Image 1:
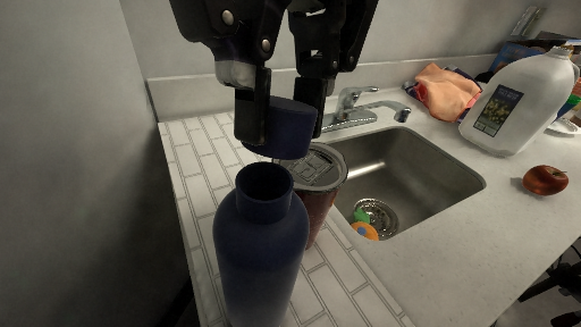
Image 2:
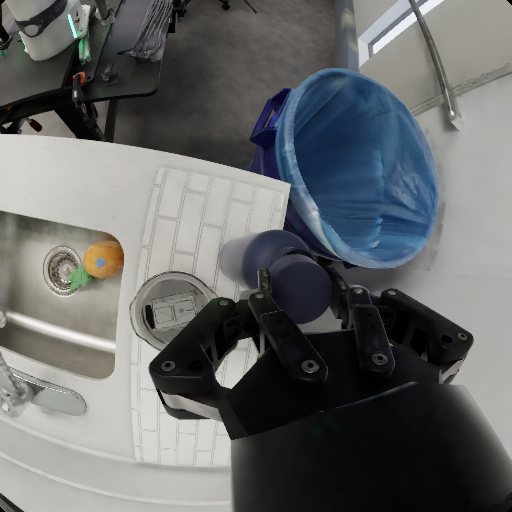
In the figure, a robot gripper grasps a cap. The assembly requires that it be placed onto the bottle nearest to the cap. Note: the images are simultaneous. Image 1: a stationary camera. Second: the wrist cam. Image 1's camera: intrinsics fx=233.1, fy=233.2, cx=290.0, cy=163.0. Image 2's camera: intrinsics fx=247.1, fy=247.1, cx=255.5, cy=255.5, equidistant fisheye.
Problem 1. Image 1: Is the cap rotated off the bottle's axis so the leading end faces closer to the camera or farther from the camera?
Closer
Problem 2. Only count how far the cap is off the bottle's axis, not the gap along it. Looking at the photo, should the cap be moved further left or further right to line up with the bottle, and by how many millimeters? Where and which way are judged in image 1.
Further left, 4.6 mm
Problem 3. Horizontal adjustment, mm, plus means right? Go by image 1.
-4.6 mm
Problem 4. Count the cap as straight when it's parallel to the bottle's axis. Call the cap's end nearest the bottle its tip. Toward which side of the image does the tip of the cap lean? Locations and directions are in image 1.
Left
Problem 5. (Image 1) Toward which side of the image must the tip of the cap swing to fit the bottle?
Right
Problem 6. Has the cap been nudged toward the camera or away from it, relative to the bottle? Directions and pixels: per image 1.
Away from it
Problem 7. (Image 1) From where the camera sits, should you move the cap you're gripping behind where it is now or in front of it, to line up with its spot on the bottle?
In front
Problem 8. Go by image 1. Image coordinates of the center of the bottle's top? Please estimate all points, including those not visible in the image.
(264, 180)
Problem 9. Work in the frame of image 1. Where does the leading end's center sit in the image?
(274, 146)
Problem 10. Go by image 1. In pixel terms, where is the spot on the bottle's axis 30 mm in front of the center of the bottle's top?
(267, 141)
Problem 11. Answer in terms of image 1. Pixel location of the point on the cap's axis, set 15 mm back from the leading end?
(279, 123)
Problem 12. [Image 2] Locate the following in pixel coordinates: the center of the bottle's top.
(298, 269)
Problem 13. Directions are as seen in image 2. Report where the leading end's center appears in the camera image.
(294, 282)
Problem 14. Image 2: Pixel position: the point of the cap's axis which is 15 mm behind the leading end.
(297, 288)
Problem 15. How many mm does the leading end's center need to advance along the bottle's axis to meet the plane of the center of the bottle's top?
17.1 mm
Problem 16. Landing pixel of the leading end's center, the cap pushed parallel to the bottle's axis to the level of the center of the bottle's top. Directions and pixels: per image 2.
(285, 279)
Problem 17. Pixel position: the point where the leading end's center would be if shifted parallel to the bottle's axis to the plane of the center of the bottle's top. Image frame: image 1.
(272, 166)
